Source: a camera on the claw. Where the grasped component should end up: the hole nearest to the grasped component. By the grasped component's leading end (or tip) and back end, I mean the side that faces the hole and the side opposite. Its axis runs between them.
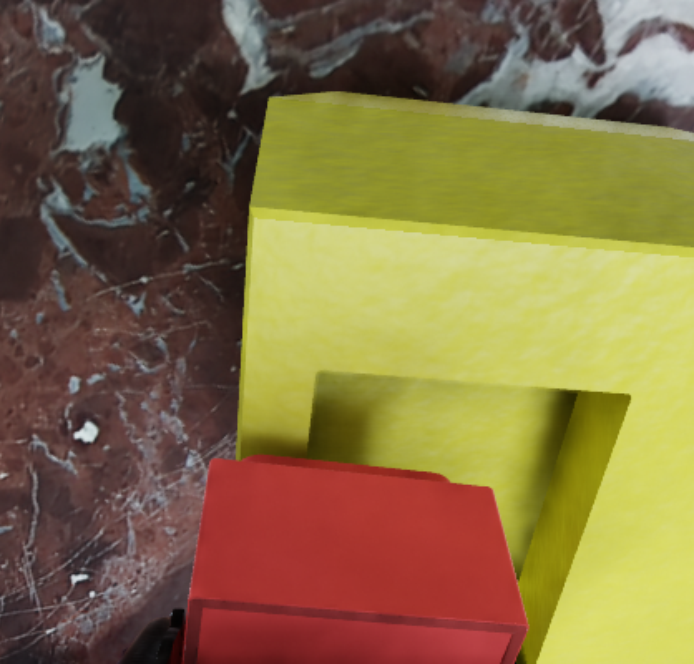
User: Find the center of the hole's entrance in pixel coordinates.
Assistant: (438, 547)
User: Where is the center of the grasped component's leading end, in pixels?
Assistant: (321, 584)
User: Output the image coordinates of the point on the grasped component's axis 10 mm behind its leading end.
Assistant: (322, 649)
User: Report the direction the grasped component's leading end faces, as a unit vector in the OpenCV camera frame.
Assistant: [-0.03, -0.54, 0.84]
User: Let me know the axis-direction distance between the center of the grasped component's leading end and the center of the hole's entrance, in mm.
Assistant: 2.0 mm
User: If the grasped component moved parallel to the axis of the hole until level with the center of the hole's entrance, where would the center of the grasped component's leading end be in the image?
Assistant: (321, 572)
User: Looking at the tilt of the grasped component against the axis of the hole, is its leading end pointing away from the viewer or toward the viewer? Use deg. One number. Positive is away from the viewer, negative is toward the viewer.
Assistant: -1
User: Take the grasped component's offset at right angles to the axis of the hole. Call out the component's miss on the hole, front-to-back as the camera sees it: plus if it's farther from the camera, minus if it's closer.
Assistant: +3.1 mm
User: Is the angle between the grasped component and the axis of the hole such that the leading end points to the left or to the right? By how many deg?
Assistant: 0 degrees
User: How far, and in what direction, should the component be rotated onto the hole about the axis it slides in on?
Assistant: 3 degrees counterclockwise
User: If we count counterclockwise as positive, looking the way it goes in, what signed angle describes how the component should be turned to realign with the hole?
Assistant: 3°
